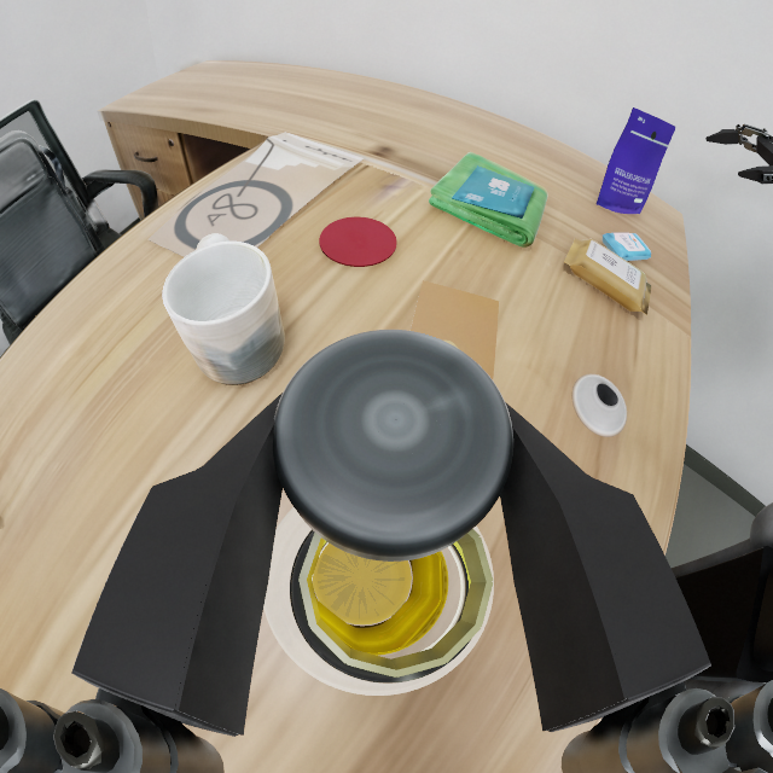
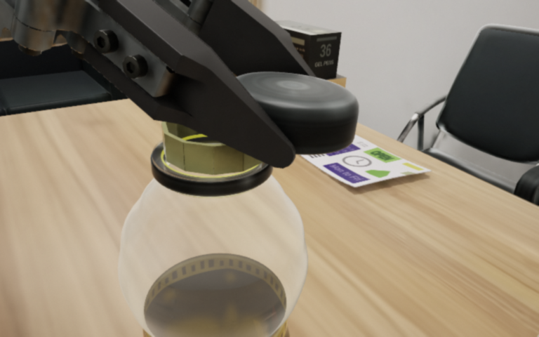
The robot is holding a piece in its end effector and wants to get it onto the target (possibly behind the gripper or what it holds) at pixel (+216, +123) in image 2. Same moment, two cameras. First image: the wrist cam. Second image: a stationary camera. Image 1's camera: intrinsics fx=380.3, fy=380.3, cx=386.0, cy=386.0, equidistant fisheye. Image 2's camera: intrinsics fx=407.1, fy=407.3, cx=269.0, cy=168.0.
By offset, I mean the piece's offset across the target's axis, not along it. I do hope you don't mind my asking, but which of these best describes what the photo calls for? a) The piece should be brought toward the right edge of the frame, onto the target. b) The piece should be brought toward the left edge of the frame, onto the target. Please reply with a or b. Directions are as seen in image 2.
b
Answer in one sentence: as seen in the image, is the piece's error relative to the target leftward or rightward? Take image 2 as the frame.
Its error is rightward.
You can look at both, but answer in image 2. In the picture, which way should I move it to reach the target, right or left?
left
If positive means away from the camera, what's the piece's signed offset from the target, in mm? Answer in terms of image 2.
-9.4 mm
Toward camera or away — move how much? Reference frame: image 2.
9.4 mm away from the camera.
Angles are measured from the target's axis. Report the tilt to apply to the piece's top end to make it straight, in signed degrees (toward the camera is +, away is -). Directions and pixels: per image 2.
+2°
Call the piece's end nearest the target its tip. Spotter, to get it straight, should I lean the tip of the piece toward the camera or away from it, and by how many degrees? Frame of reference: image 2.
Away from the camera, 2°
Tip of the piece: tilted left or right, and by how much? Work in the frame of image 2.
Left by 4°
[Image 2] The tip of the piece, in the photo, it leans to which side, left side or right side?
left
